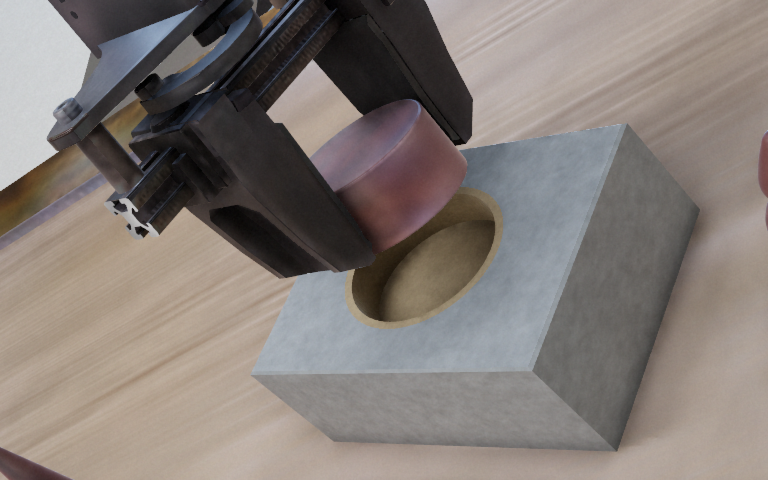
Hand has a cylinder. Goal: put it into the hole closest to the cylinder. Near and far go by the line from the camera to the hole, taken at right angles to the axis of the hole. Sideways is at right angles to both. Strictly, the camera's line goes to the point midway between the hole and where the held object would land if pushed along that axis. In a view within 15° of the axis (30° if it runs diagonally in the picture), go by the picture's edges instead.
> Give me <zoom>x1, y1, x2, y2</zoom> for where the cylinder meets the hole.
<zoom>230, 80, 590, 440</zoom>
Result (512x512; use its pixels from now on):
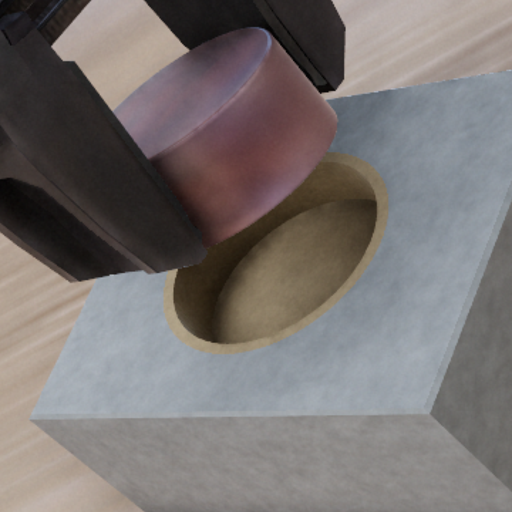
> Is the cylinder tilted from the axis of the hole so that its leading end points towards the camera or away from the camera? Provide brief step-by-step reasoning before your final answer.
Leading end at [241, 181]
10 mm back along its center line: [202, 135]
If it were straight, that would be at [202, 144]
The difference has a component of 7.2 px away from the camera
At about 3.27 px/mm, that's 7.2 / 3.27 = 2.2 mm
Its rear end leans asin(2.2 / 10) = 13° that way, so its leading end points towards the camera
Answer: Towards
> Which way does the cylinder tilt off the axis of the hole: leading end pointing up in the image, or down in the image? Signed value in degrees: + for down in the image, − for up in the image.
6
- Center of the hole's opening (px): [271, 250]
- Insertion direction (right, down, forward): [0.61, 0.58, 0.54]
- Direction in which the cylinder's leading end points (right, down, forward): [0.61, 0.71, 0.34]
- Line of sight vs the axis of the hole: 56°
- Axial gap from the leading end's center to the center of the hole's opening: 13.1 mm
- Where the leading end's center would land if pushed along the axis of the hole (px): [290, 229]
